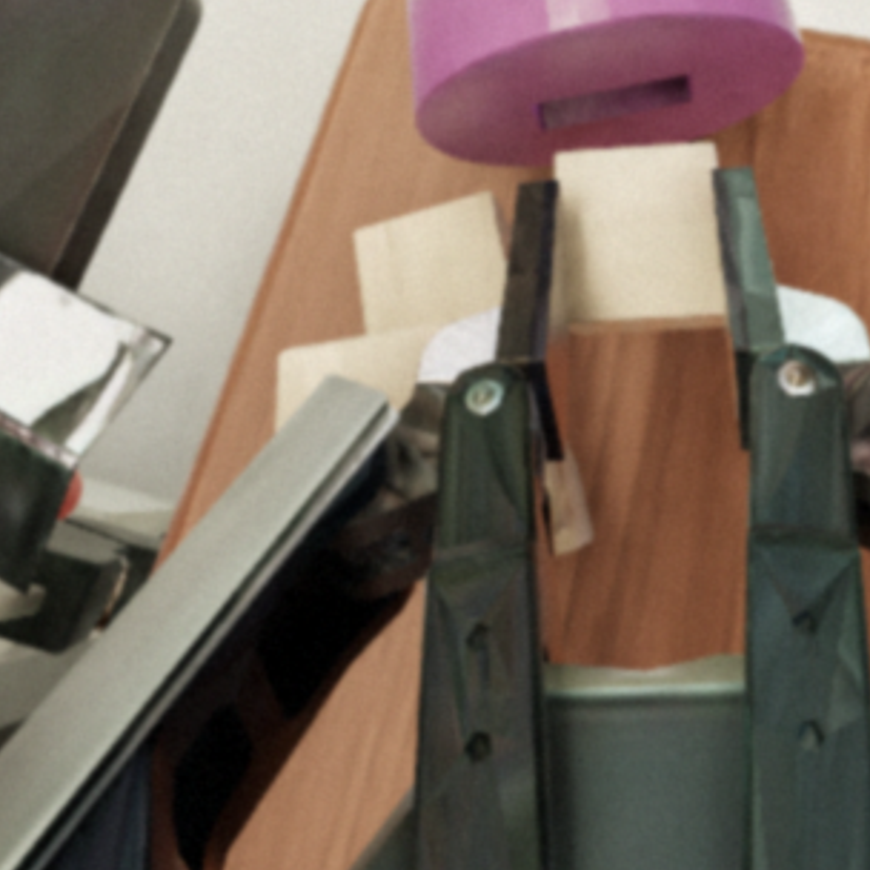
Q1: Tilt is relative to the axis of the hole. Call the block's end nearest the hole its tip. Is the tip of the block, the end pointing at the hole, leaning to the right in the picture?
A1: Yes
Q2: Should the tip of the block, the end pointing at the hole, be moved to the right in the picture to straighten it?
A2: No
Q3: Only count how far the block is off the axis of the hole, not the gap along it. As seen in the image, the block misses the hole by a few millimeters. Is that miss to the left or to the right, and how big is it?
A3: To the right, 2.4 mm
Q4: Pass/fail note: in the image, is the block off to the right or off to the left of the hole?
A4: Off to the right
